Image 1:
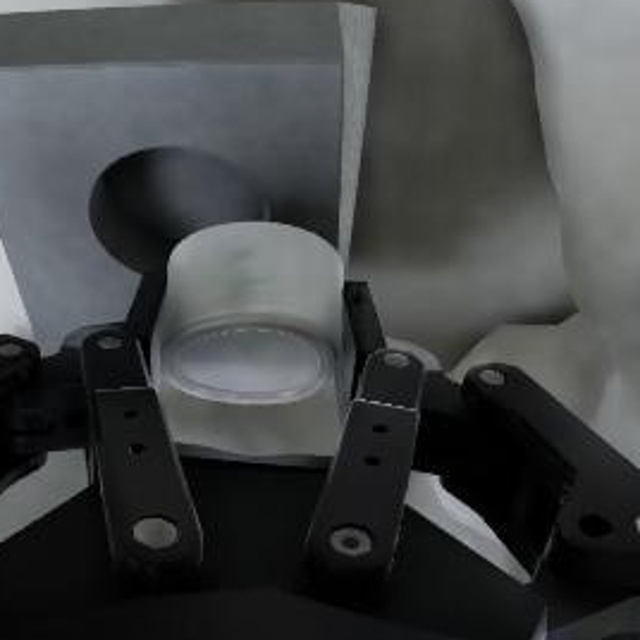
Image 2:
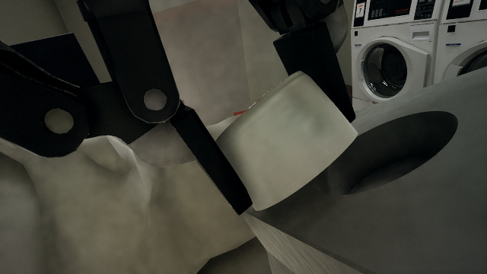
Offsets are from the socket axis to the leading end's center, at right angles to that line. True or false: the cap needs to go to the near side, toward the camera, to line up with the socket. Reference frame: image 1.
True
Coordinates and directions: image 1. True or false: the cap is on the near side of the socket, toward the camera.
False
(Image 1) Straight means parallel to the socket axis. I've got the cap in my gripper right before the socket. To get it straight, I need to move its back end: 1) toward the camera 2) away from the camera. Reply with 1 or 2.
1
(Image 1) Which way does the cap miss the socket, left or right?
right
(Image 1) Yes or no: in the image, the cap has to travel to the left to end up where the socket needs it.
Yes
